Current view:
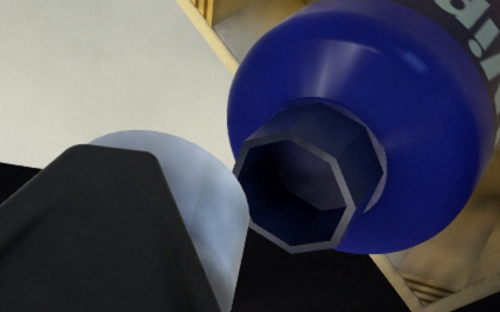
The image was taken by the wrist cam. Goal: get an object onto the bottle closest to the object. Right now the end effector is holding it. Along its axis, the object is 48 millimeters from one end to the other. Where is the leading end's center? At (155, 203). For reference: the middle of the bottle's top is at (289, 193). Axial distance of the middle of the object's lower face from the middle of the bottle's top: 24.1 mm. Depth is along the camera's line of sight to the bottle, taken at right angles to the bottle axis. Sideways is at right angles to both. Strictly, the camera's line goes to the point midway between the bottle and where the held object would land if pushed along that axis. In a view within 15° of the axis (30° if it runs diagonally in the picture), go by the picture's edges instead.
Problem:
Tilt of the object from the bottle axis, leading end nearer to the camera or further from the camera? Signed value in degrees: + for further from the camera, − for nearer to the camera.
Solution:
+3
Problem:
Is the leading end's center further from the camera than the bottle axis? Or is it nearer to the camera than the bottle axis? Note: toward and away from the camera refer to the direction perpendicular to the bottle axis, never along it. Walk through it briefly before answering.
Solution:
Leading end at (155, 203), bottle at (289, 193)
Gap along the axis ≈ 24.1 mm
Pushed straight on, it lands at (230, 141)
Its miss has a component of 7.2 px further from the camera
Scale that way ≈ 4.56 px/mm
Offset = 7.2 / 4.56 = 1.6 mm
=> Further
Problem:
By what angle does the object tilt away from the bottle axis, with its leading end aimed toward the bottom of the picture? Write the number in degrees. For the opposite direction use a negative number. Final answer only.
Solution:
-22
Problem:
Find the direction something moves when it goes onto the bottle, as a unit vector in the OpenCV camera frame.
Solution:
[0.53, -0.35, 0.77]
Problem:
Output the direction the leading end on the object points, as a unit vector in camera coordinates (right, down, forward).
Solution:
[0.21, -0.57, 0.80]
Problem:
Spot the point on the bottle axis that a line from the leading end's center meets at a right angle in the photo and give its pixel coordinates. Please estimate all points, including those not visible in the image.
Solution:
(221, 265)
